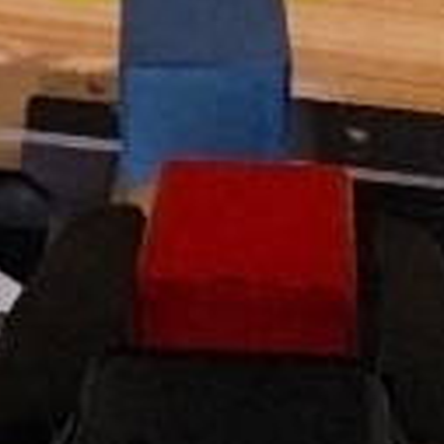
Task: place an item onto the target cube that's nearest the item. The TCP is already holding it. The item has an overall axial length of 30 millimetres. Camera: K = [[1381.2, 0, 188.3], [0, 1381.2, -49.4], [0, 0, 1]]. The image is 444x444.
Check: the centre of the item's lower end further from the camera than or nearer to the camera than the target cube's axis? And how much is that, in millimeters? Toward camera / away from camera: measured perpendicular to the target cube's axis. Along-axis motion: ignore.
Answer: further, 0.6 mm

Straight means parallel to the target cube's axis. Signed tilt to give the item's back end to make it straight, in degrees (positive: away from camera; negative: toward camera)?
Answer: +13°

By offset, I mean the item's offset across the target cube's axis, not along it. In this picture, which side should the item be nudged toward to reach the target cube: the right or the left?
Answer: It should be nudged toward the left.
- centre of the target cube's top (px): (205, 128)
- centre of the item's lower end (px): (252, 239)
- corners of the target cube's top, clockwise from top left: (116, 63), (294, 60), (289, 187), (123, 190)
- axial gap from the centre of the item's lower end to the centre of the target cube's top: 25.4 mm
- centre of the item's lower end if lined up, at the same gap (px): (209, 239)
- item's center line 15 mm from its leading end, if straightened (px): (257, 316)
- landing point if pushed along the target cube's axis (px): (244, 128)
